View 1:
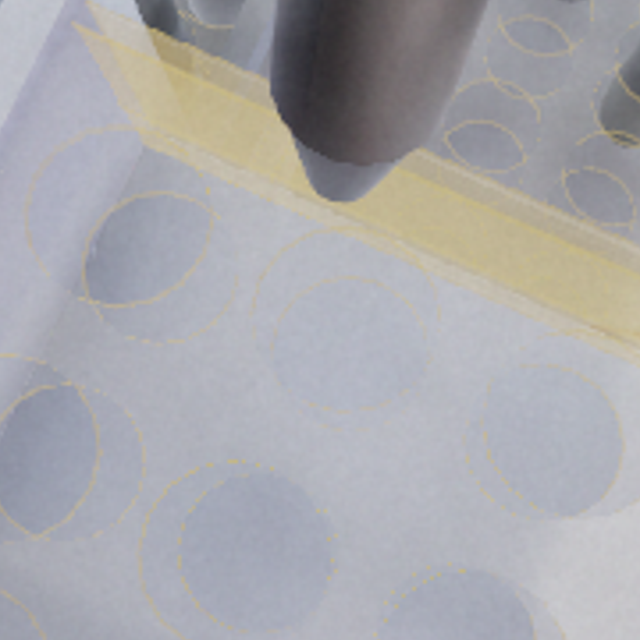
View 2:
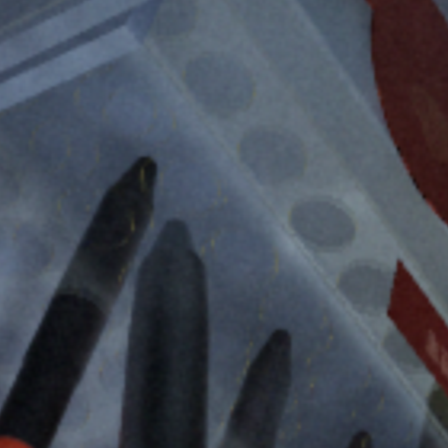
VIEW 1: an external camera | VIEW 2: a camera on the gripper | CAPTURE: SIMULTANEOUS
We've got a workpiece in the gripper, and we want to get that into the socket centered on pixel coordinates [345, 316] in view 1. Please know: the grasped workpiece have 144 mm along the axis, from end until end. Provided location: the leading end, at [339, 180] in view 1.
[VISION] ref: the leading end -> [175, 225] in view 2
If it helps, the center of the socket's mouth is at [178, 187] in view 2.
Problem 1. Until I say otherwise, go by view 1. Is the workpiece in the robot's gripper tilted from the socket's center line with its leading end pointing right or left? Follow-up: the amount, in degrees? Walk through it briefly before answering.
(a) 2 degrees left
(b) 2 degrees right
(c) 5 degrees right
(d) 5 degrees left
Leading end at [339, 180]
10 mm back along its center line: [355, 108]
If it were straight, that would be at [338, 146]
The difference has a component of 16.5 px right
At about 17.7 px/mm, that's 16.5 / 17.7 = 0.9 mm
Its tail end leans asin(0.9 / 10) = 5° that way, so its leading end points left
So: d
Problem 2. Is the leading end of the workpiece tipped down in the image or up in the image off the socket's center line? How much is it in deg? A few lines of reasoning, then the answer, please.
Leading end at [339, 180]
10 mm back along its center line: [355, 108]
If it were straight, that would be at [338, 146]
The difference has a component of 38.9 px up in the image
At about 17.19 px/mm, that's 38.9 / 17.19 = 2.3 mm
Its tail end leans asin(2.3 / 10) = 13° that way, so its leading end points down in the image
So: 13 degrees down
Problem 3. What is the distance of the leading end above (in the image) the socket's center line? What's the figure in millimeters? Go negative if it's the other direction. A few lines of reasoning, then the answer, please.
Leading end at [339, 180], socket at [345, 316]
Gap along the axis ≈ 15.5 mm
Pushed straight in, it lands at [340, 222]
Its miss has a component of 94.1 px up in the image
Scale that way ≈ 14.46 px/mm
Offset = 94.1 / 14.46 = 6.5 mm
So: 6.5
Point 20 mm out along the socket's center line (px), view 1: [345, 274]
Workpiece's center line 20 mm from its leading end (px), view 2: [170, 305]
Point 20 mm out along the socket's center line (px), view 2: [148, 272]
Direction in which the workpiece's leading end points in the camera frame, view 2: [-0.04, -0.55, 0.84]
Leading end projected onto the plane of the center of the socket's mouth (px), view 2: [197, 161]
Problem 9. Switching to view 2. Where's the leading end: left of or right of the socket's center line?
Right
